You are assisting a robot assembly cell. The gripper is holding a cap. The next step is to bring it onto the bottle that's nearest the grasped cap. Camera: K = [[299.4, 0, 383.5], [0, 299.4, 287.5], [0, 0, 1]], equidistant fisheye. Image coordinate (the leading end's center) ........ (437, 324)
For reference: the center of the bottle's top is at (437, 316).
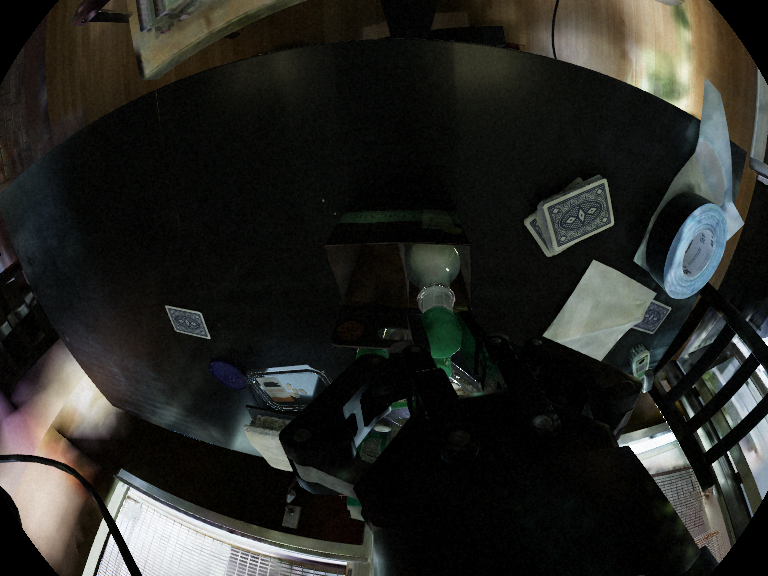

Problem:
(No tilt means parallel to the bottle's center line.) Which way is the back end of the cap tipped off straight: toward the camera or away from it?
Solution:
The back end is tipped toward the camera.
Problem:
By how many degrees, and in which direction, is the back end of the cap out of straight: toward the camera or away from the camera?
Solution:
8°, toward the camera
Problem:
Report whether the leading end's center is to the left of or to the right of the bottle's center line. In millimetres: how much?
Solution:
1 mm left
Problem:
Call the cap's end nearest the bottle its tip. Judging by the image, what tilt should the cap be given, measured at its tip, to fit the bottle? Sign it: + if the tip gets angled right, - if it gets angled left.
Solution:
7°
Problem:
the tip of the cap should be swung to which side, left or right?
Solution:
right
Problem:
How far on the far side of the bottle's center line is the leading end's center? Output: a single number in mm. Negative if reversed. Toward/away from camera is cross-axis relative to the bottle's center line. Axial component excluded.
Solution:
-4
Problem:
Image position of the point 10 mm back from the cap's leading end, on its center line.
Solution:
(440, 333)
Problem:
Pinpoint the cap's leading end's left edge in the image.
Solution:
(416, 327)
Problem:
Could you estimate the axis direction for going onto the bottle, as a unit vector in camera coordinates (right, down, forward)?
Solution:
[0.08, -0.57, 0.82]
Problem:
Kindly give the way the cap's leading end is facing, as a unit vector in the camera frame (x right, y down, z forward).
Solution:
[-0.03, -0.43, 0.90]
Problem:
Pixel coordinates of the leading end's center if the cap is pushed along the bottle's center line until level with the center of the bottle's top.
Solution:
(435, 311)
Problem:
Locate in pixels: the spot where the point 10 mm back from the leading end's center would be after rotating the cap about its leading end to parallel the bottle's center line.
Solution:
(438, 335)
